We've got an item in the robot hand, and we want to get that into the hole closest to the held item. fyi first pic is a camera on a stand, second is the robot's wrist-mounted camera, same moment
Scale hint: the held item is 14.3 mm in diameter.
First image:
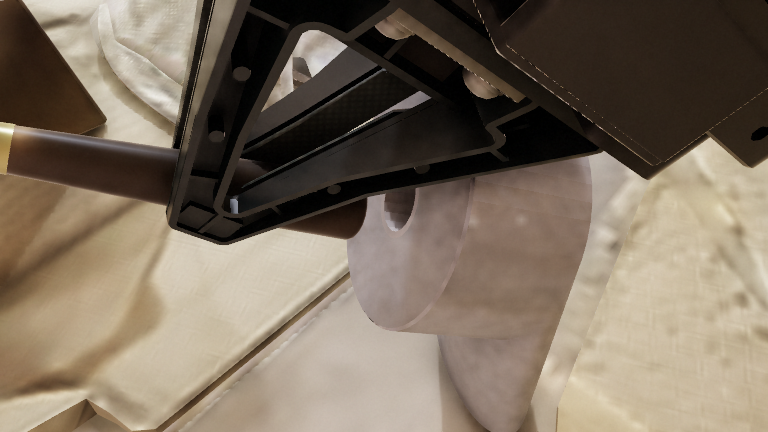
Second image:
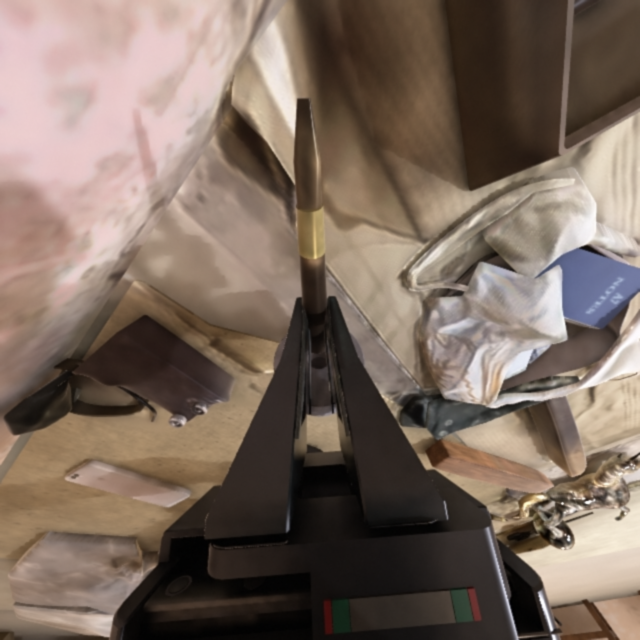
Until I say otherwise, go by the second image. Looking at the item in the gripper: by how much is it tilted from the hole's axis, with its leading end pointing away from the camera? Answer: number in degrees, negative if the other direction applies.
1

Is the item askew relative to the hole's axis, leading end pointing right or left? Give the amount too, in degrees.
0°

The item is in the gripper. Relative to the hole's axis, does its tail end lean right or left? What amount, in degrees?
0°

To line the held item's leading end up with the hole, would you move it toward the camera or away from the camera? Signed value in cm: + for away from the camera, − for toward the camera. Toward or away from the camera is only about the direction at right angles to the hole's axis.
-0.54

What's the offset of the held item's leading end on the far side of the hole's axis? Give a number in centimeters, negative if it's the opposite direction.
0.54
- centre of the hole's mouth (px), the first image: [399, 198]
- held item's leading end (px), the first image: [356, 209]
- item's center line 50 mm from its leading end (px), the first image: [128, 170]
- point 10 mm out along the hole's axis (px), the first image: [359, 191]
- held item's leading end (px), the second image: [317, 344]
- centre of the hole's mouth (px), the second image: [318, 358]
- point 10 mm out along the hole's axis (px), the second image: [318, 351]
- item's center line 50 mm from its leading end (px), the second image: [313, 291]
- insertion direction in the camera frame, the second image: [0.02, 0.58, 0.81]
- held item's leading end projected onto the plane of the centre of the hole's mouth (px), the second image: [317, 351]
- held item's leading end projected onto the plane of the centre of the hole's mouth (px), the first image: [389, 215]
